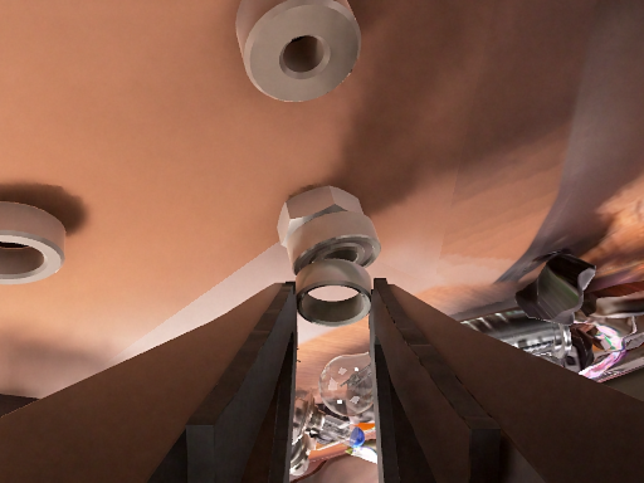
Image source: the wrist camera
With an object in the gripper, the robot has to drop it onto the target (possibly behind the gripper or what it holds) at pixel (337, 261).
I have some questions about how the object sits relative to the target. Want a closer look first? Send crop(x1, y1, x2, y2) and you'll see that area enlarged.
crop(200, 180, 390, 370)
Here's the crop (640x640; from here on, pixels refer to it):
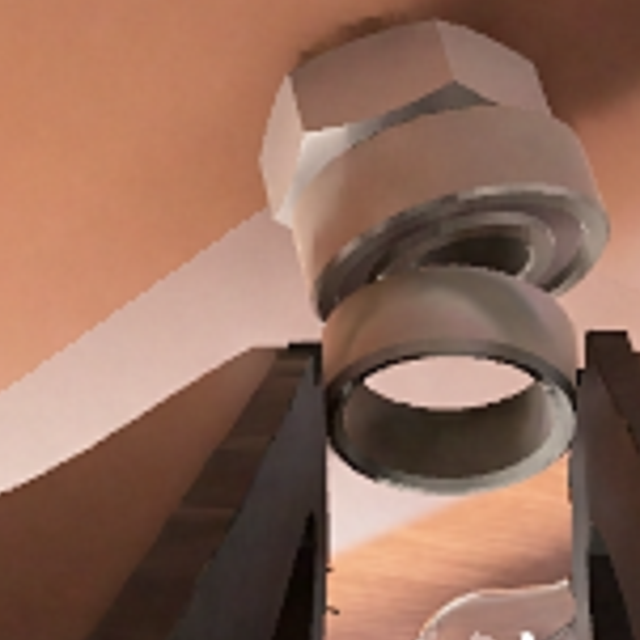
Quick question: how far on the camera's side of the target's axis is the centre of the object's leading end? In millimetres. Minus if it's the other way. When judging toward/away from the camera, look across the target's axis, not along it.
-1
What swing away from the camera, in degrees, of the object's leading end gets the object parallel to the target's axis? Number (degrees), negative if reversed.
-15
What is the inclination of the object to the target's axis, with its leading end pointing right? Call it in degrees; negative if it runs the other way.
11
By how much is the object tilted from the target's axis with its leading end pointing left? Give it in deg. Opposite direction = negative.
-11
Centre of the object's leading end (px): (448, 343)
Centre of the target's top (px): (463, 276)
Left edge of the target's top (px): (313, 318)
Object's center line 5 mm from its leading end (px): (449, 402)
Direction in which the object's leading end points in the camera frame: [0.00, -0.73, 0.68]
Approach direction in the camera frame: [-0.23, -0.84, 0.50]
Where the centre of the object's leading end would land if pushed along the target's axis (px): (433, 290)
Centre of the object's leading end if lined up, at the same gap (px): (479, 329)
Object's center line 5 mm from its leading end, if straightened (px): (466, 408)
